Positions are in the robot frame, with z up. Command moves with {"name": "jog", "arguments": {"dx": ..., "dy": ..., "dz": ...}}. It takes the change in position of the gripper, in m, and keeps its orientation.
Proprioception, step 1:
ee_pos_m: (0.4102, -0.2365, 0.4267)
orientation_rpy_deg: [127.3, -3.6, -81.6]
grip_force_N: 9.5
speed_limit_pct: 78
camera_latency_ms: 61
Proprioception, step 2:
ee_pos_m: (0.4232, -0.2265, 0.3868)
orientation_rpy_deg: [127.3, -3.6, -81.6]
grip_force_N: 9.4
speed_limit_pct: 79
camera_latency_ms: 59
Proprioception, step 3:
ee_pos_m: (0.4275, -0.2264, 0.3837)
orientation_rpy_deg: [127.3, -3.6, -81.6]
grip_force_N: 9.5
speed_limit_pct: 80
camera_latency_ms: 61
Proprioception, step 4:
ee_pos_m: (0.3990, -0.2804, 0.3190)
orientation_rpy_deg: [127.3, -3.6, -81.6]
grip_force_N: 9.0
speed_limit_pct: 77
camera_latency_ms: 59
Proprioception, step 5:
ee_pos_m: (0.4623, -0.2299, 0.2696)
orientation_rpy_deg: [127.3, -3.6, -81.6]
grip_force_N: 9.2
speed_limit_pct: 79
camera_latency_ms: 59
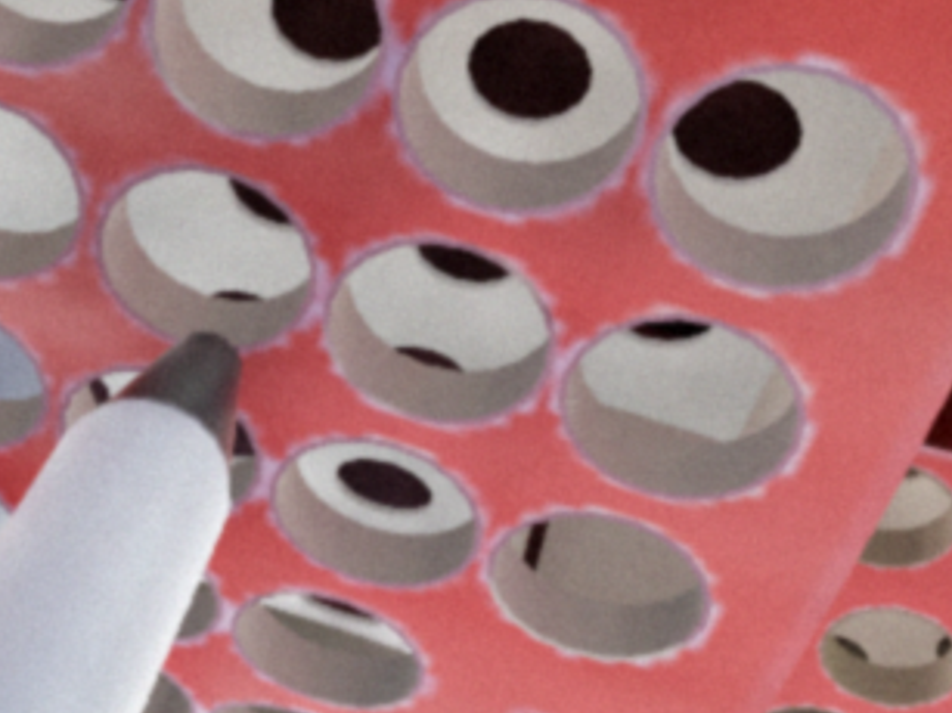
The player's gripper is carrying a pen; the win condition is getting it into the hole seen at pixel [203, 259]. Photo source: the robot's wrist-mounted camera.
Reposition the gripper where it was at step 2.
{"name": "jog", "arguments": {"dx": -0.0391, "dy": 0.0034, "dz": 0.1172}}
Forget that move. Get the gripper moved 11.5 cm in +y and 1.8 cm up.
{"name": "jog", "arguments": {"dx": 0.0000, "dy": 0.1150, "dz": 0.0180}}
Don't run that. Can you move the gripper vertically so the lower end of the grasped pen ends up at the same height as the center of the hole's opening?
{"name": "jog", "arguments": {"dx": 0.0000, "dy": 0.0000, "dz": -0.0022}}
